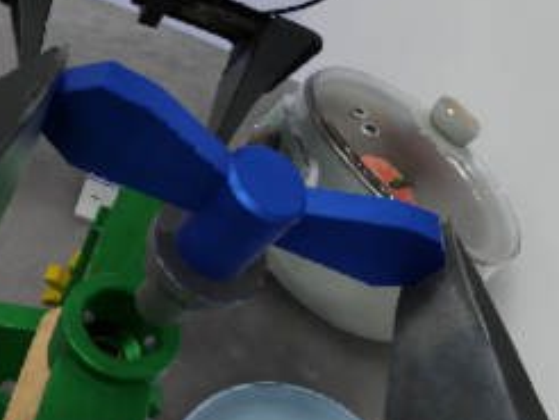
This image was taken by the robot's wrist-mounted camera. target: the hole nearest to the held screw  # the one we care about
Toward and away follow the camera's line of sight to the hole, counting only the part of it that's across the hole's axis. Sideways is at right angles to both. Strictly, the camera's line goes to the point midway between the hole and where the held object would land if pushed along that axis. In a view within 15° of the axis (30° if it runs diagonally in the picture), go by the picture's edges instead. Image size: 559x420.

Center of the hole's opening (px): (123, 322)
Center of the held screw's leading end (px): (157, 305)
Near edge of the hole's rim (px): (104, 351)
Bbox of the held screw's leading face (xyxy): [133, 282, 181, 329]
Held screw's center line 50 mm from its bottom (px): (264, 187)
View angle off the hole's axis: 38 deg
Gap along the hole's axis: 7.7 mm
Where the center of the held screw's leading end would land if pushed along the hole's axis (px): (146, 322)
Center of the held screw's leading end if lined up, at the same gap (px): (134, 304)
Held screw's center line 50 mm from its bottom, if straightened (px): (264, 146)

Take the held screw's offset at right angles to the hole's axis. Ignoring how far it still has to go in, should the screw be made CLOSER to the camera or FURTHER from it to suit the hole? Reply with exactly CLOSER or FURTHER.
CLOSER

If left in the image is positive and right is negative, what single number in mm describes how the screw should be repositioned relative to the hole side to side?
+4.7 mm

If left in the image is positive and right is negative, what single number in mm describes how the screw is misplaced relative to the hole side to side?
-4.7 mm

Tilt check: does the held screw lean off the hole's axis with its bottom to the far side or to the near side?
Far side

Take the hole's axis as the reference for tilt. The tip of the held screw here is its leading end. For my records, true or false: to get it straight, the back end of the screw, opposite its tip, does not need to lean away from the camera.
False
